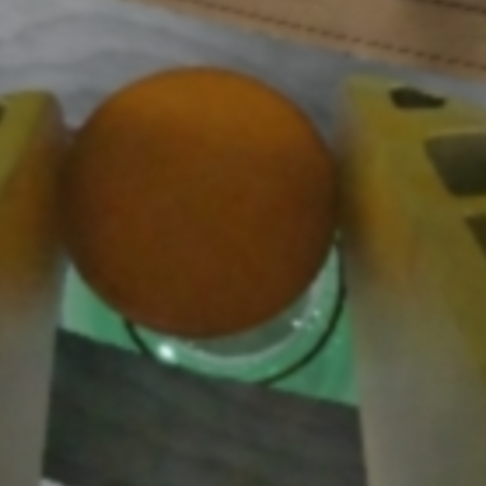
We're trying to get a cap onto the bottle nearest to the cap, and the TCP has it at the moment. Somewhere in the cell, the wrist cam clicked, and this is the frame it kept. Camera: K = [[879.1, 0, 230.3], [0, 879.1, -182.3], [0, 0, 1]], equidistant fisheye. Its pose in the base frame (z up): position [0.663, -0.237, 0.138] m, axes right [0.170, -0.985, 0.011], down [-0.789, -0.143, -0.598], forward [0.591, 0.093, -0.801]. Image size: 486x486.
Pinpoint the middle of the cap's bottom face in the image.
(199, 213)
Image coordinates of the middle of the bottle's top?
(230, 267)
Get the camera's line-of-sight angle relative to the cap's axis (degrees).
7
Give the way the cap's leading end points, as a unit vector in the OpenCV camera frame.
[-0.02, 0.55, 0.84]
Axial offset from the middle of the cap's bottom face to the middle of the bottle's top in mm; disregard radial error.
Can't tell exactly from nearly end-on: probably 0 to 6 mm. A side view would help.
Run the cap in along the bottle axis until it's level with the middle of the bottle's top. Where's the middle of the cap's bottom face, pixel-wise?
(200, 218)
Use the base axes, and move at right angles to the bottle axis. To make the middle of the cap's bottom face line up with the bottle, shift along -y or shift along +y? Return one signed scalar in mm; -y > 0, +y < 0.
4.6
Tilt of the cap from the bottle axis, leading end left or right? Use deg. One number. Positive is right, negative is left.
-1
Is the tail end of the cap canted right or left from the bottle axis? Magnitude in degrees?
1° right
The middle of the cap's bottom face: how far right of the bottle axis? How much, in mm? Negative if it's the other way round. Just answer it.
-3.6
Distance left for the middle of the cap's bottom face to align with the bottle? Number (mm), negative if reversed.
-3.6
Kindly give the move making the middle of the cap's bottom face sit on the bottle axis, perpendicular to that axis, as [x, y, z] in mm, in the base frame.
[-5.3, -4.6, 0.0]
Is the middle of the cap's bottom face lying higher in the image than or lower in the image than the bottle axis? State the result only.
Higher
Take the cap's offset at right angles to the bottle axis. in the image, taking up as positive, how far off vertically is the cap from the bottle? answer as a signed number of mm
+6.0 mm
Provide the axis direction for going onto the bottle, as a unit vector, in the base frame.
[0.00, 0.00, -1.00]
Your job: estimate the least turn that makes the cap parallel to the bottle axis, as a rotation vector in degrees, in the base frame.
[-1, 3, 0]
